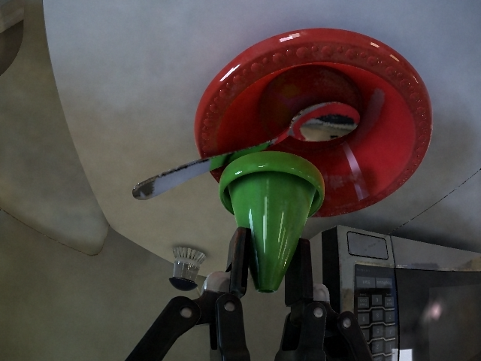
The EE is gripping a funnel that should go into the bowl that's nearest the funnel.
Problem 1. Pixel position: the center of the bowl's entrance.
(318, 160)

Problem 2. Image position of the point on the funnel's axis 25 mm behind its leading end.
(270, 219)

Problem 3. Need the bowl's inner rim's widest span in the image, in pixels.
216

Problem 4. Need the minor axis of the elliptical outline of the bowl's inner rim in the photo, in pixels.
161

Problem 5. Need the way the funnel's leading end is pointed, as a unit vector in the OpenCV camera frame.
[0.11, -0.79, 0.61]

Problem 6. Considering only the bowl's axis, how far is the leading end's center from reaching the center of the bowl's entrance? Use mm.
2.0 mm

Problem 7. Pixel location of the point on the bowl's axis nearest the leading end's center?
(318, 163)

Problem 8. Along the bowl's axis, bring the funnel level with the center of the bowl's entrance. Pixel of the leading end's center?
(272, 184)

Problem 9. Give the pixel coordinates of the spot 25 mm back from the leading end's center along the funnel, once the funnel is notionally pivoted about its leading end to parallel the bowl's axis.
(269, 219)

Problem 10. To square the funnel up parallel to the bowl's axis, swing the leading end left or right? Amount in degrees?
1° right

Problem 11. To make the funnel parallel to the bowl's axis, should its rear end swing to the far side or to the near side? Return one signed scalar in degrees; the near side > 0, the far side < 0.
0

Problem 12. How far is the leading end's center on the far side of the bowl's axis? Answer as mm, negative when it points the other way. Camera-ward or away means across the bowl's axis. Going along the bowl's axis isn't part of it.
22.8

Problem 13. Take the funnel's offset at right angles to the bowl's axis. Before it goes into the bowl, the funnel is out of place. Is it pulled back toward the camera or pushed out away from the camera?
Pushed out

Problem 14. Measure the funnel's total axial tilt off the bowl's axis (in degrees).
1
